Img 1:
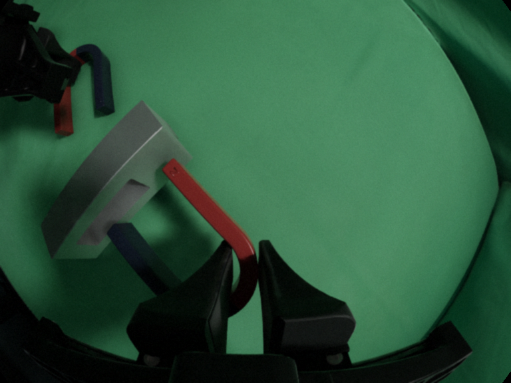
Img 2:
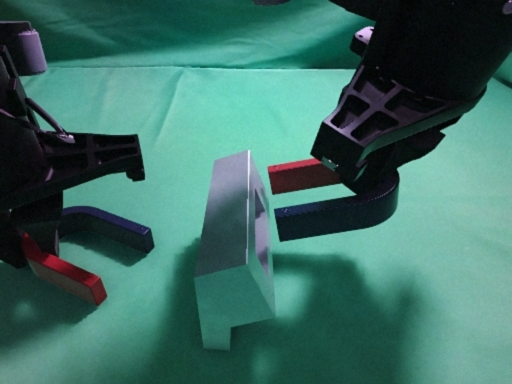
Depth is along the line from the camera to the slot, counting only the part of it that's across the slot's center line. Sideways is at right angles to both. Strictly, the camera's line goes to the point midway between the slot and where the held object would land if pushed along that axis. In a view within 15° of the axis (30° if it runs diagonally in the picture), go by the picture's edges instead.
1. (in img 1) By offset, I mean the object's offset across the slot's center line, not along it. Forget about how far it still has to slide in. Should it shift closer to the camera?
No
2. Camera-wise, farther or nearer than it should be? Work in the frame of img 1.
Nearer
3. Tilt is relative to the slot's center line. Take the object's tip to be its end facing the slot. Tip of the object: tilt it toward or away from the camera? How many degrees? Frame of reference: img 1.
Away, 8°
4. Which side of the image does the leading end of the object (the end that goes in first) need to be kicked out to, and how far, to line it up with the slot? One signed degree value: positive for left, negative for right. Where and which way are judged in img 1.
-6°
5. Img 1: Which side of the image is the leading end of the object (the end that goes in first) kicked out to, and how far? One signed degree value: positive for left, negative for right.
6°
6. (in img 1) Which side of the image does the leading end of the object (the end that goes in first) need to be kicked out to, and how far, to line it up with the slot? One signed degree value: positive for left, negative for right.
-6°
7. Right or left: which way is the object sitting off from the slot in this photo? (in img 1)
right
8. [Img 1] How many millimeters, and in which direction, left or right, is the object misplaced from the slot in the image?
23.2 mm, right
